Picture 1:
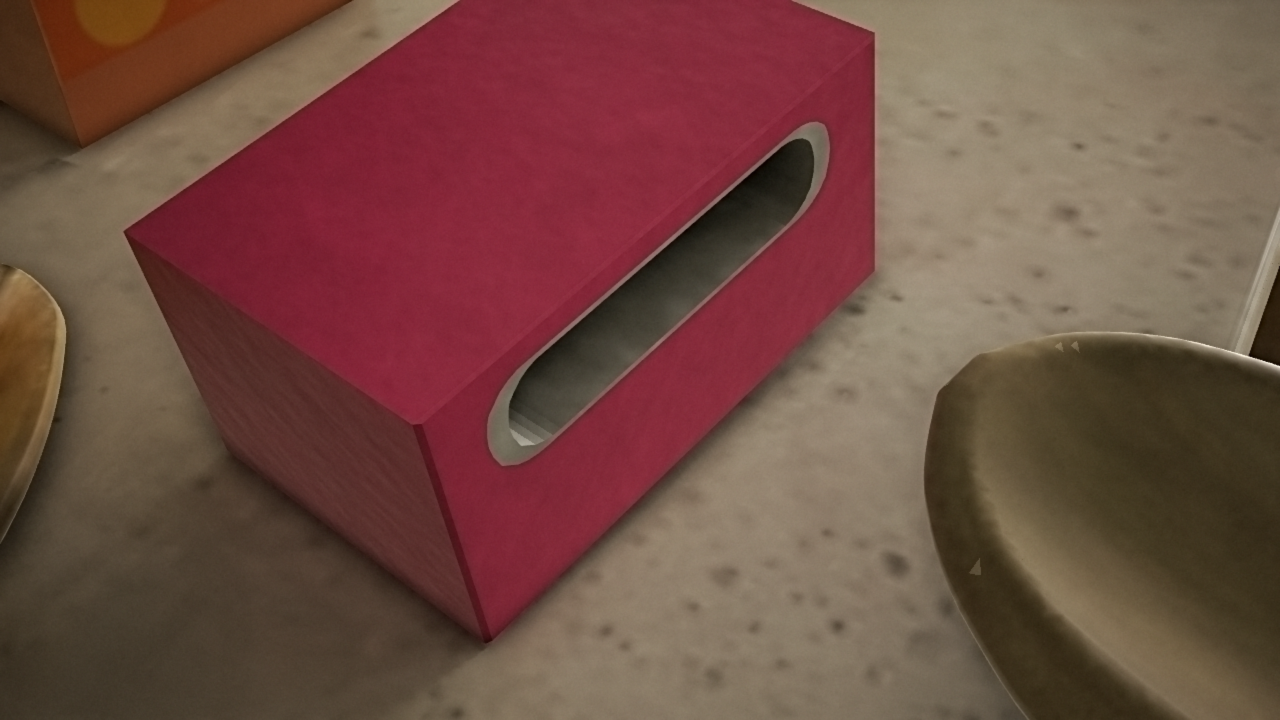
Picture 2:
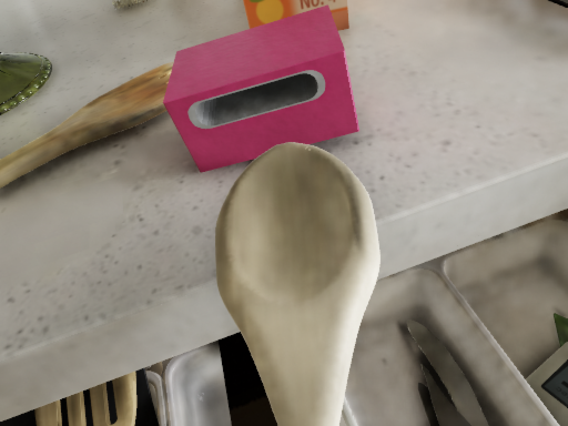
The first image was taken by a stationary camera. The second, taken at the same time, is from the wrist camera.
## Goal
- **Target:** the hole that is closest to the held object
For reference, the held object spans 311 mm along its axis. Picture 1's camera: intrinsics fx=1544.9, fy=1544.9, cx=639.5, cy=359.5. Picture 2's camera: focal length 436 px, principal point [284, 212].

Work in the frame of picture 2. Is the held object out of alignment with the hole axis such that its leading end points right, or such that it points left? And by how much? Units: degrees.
0°
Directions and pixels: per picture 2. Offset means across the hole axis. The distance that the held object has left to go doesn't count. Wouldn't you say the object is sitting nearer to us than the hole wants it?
No
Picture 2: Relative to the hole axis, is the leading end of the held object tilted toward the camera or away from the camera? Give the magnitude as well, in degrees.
Toward, 11°
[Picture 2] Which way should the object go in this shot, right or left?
It should go left.
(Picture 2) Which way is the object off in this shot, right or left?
It's off to the right.
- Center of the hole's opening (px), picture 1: [672, 285]
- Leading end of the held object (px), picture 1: [953, 379]
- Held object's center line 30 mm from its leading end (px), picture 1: [1181, 544]
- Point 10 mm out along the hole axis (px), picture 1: [738, 320]
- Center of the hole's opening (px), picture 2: [255, 100]
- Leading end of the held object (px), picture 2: [284, 146]
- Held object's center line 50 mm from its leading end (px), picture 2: [295, 261]
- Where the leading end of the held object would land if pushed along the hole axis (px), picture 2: [280, 102]
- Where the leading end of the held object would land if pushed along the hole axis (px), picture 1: [727, 264]
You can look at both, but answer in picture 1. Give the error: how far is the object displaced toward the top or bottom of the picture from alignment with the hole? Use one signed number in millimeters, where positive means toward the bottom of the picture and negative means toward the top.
-5 mm
